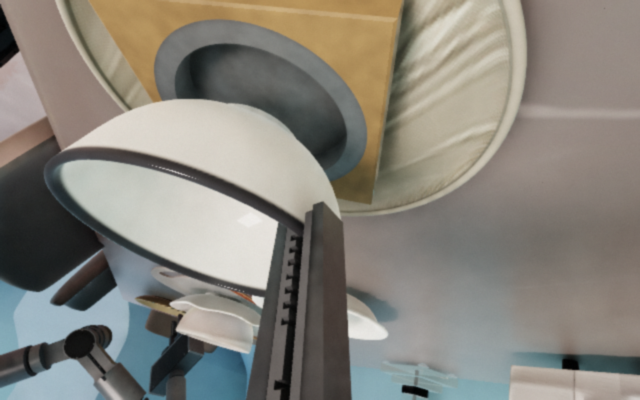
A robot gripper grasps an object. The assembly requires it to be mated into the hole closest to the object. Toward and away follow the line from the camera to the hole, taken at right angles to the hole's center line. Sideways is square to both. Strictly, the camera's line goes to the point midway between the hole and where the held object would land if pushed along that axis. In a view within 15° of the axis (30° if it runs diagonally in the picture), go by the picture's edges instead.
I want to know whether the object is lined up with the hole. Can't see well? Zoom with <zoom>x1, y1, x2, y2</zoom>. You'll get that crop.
<zoom>70, 0, 400, 330</zoom>
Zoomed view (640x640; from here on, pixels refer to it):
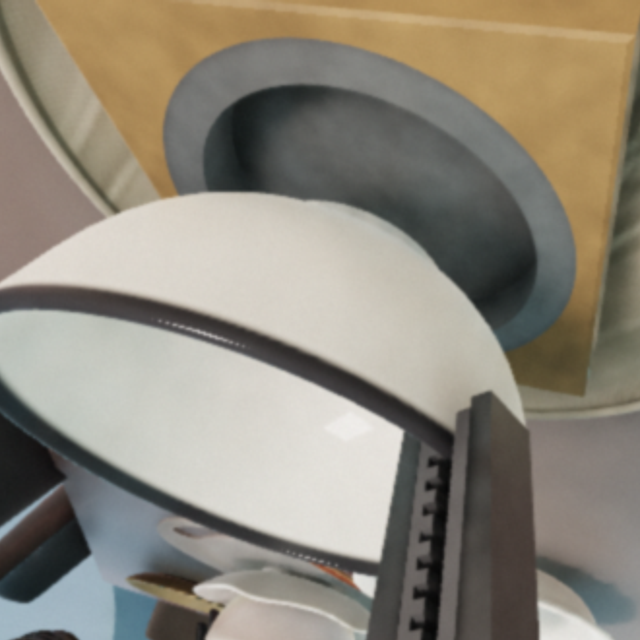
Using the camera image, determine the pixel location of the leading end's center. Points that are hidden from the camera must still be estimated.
[356, 273]
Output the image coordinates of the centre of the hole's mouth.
[370, 239]
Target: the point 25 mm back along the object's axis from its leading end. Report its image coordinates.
[318, 352]
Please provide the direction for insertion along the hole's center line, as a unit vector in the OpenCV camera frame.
[0.25, -0.84, 0.48]
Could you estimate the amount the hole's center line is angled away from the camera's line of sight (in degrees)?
52.8
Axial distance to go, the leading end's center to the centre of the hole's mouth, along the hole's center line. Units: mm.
1.4 mm
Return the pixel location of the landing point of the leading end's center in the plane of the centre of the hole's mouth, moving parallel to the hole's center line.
[358, 268]
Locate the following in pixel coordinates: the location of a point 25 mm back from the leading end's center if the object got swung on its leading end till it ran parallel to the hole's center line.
[319, 353]
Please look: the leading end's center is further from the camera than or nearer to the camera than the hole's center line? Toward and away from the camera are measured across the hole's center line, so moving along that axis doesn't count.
further
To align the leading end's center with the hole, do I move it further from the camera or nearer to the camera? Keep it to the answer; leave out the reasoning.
nearer
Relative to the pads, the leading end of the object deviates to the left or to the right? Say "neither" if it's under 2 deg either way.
right
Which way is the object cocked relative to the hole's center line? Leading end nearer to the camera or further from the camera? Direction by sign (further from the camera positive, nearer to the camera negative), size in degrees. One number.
1.1
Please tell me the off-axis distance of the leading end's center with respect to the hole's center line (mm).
13.0
